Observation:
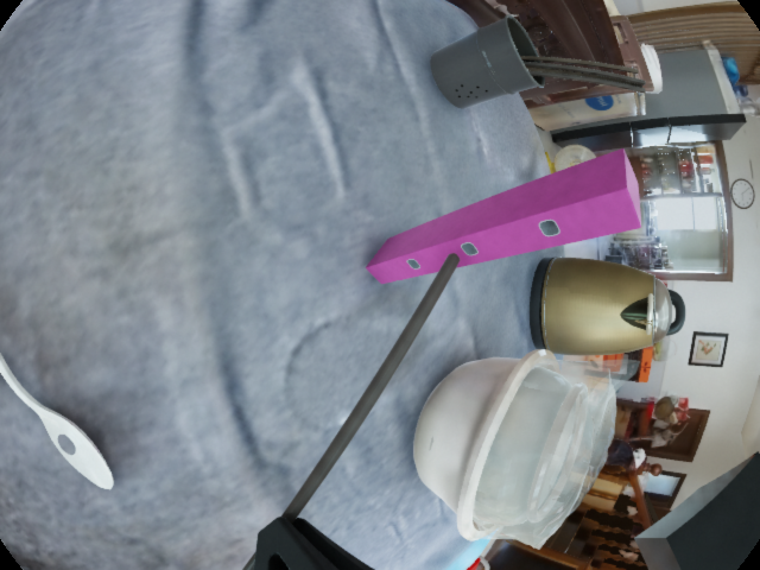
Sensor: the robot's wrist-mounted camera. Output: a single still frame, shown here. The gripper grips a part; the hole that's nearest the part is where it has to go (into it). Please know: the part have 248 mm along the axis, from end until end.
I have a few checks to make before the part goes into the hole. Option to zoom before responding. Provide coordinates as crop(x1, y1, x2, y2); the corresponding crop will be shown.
crop(400, 200, 520, 320)
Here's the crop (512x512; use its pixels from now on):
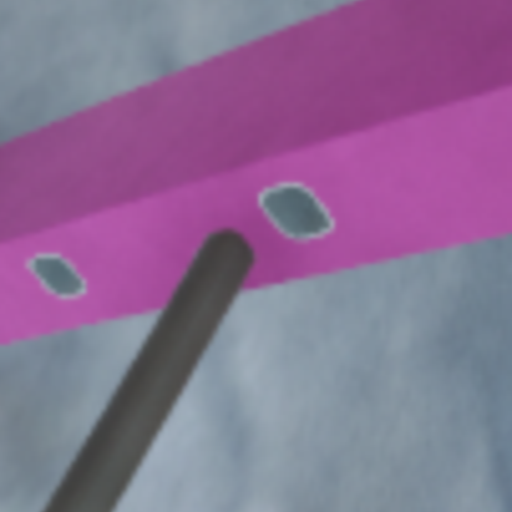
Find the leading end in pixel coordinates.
(233, 244)
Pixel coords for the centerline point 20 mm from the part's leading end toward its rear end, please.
(159, 373)
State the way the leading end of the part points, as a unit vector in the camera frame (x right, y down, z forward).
[0.52, -0.74, 0.43]
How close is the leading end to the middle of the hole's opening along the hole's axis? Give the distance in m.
0.007 m
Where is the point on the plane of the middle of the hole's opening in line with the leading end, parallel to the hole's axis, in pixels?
(257, 202)
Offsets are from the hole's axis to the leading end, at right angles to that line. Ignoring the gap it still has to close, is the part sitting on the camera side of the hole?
No
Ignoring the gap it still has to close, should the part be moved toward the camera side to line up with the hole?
Yes
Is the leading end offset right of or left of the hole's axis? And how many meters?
0.005 m left
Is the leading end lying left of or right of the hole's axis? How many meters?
0.005 m left
